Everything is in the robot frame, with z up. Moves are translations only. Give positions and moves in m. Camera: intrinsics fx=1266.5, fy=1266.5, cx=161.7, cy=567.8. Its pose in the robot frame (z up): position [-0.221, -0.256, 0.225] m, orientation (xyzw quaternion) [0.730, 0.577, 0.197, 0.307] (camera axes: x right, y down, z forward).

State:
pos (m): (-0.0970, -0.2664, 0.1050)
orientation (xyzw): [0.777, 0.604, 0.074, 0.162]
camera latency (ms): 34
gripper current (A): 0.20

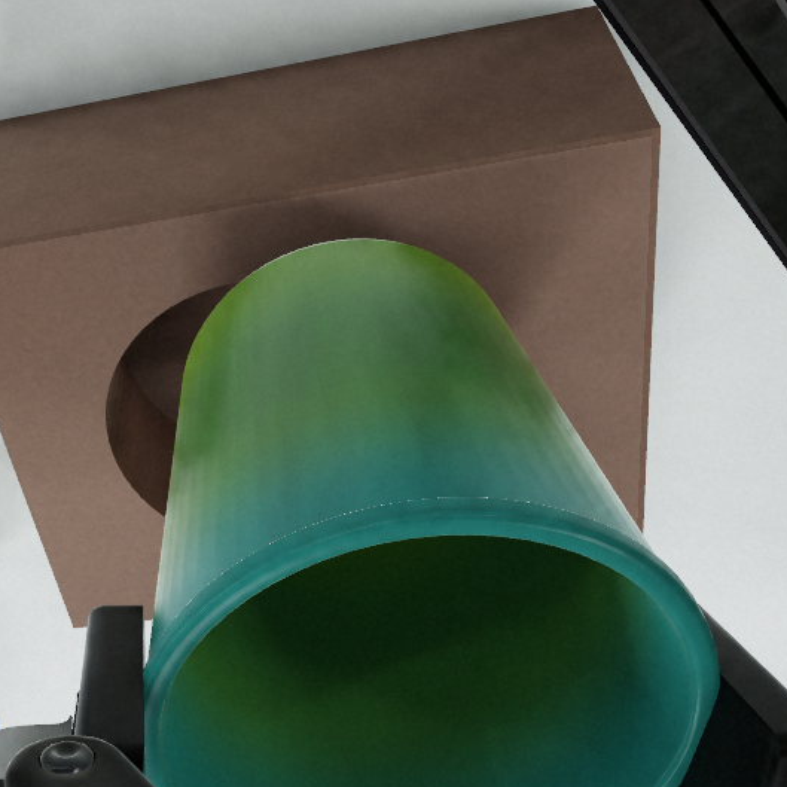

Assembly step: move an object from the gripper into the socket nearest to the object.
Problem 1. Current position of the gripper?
(-0.0970, -0.2664, 0.1050)
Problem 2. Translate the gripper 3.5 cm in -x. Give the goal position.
(-0.1320, -0.2664, 0.1050)
